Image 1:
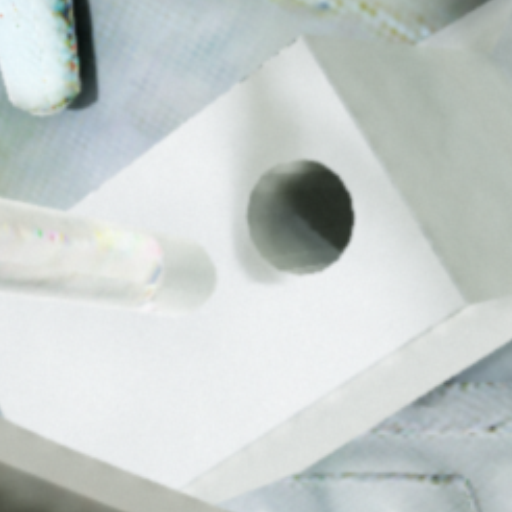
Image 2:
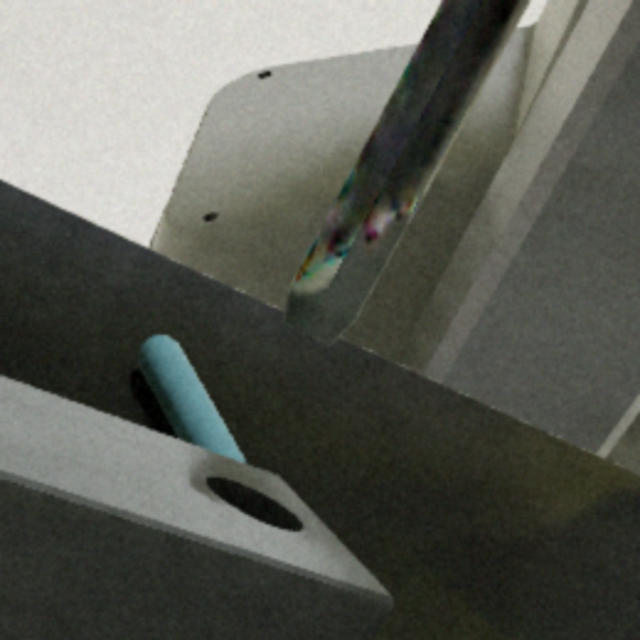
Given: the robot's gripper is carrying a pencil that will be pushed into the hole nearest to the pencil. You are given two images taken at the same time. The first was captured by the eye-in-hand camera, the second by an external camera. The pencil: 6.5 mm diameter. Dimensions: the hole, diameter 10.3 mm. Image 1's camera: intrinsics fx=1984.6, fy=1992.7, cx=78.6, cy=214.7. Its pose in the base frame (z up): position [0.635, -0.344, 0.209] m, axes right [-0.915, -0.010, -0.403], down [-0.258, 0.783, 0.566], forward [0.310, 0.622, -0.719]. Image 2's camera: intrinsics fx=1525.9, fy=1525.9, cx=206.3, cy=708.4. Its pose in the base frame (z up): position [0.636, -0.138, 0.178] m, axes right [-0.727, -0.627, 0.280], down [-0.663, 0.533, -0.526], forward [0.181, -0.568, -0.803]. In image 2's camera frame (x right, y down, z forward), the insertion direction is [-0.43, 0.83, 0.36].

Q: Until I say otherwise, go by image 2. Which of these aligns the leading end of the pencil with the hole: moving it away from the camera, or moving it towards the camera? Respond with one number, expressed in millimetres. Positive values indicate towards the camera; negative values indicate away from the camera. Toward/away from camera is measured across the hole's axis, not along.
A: -4.4

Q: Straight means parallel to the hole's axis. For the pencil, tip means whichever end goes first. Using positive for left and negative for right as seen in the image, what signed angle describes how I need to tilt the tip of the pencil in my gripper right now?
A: -2°
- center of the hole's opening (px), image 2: (254,503)
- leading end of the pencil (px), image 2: (306,334)

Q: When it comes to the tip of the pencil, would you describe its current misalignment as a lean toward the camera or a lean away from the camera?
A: Toward
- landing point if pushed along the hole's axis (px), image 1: (274,266)
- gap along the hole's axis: 16.7 mm
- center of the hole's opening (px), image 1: (299,217)
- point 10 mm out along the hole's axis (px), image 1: (253,221)
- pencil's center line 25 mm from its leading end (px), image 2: (450,66)

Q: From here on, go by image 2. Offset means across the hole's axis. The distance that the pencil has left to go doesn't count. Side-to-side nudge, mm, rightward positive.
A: 2.8 mm
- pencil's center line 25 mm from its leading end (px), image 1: (48,254)
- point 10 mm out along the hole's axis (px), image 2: (302,409)
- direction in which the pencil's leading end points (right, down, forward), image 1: [0.46, 0.10, 0.88]
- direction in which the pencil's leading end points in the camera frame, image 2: [-0.47, 0.85, 0.23]
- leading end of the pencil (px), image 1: (192,279)
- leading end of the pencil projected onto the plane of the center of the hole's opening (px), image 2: (223,500)
